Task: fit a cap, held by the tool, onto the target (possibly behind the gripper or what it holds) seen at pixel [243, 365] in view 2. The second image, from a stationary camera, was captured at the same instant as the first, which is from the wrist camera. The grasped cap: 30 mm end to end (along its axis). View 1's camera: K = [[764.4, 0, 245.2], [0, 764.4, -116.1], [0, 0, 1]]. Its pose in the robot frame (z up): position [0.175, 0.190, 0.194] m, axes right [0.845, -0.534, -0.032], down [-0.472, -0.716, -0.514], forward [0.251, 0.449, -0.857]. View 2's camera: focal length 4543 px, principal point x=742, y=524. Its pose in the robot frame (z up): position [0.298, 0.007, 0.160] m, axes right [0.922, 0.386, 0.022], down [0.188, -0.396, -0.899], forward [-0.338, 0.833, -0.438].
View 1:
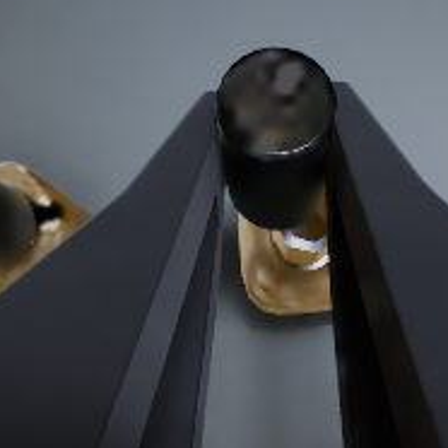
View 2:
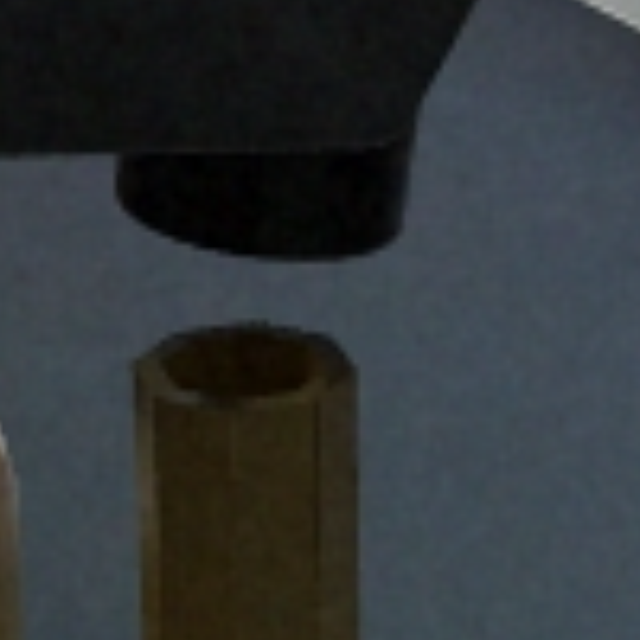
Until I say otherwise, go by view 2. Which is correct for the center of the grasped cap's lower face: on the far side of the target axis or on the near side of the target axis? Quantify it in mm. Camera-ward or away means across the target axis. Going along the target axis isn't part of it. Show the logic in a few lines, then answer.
Bottom at x=258, y=220, target at x=243, y=365
Gap along the axis ≈ 5.7 mm
Pushed straight on, it lands at x=261, y=317
Its miss has a component of 47.9 px to the far side
Scale that way ≈ 7.44 px/mm
Offset = 47.9 / 7.44 = 6.4 mm
Answer: Far side, 6.4 mm
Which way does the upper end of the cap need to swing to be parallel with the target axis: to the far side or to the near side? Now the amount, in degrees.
Near side, 5°
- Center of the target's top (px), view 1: x=309, y=212
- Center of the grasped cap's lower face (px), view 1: x=276, y=179
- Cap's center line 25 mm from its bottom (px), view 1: x=276, y=114
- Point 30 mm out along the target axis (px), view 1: x=318, y=178
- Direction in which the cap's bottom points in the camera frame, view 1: [0.03, 0.64, 0.76]
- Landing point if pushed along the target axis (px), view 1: x=276, y=186
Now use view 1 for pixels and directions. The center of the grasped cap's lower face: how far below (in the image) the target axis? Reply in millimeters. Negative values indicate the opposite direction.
-4.0
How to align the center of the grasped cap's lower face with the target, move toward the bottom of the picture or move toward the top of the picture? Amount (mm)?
Down, 4.0 mm
